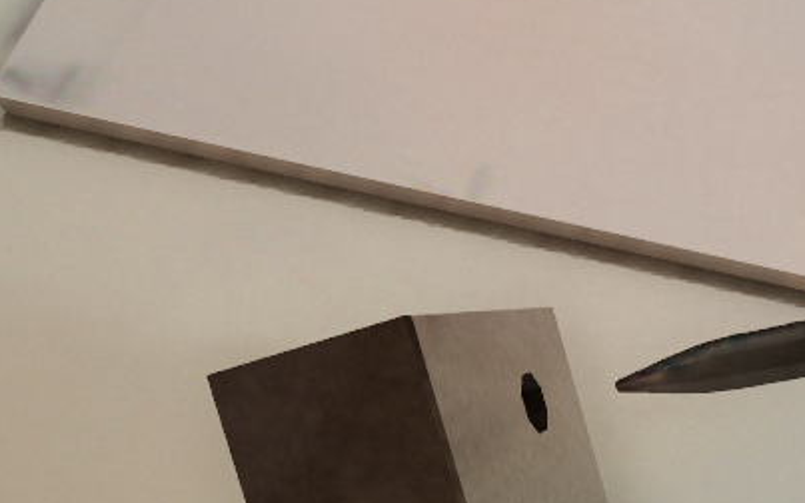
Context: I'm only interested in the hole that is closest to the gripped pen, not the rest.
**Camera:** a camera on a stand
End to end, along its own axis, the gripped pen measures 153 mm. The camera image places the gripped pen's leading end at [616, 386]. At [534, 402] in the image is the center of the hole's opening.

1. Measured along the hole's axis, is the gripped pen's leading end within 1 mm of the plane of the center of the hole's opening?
no
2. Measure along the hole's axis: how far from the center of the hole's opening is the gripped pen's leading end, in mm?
11 mm
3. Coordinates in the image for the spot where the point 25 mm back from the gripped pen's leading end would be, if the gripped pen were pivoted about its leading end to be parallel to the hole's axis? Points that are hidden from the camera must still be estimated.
[789, 340]
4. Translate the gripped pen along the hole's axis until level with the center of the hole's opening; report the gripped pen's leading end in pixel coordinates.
[542, 406]
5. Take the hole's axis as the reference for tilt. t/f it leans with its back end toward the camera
true
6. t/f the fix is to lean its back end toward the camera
false
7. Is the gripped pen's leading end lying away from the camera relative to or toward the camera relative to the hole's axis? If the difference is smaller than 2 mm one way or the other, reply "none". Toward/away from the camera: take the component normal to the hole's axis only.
away
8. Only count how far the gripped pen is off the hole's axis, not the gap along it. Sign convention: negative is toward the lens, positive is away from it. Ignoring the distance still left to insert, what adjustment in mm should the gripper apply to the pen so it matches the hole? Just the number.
-3
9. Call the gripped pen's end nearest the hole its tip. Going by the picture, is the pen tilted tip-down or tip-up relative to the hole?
tip-up
